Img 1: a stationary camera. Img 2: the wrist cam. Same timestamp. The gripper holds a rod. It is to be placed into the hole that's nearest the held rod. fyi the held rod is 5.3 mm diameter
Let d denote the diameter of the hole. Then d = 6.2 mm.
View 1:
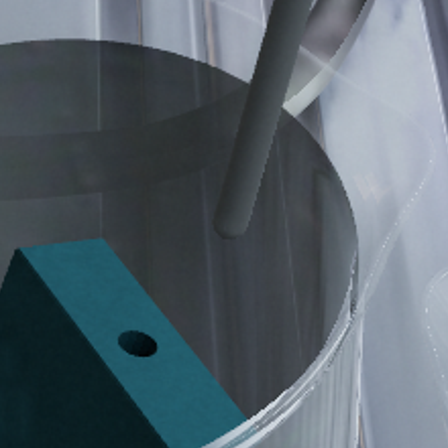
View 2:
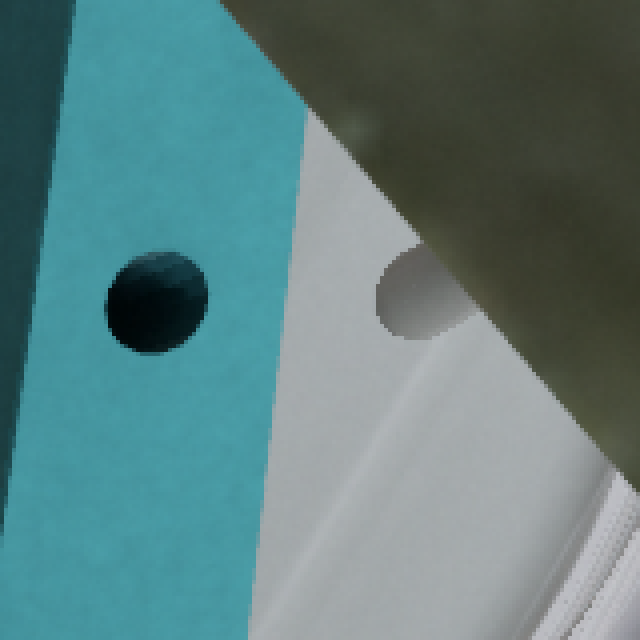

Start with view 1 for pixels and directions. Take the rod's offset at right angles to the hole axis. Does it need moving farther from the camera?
No.
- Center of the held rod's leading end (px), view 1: (226, 236)
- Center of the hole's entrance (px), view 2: (157, 302)
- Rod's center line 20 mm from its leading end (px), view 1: (258, 122)
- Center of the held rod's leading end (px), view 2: (405, 304)
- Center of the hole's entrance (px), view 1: (137, 343)
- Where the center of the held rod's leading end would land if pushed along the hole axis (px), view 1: (176, 354)
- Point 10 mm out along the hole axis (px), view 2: (231, 275)
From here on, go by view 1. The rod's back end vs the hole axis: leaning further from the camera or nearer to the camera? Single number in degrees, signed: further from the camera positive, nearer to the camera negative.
1
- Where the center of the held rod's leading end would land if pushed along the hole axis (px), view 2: (230, 363)
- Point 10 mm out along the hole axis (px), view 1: (158, 292)
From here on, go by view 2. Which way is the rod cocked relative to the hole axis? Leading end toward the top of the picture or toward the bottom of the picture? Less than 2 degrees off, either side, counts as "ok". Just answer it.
Down
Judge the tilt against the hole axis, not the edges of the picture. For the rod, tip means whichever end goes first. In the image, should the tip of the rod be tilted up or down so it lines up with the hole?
up
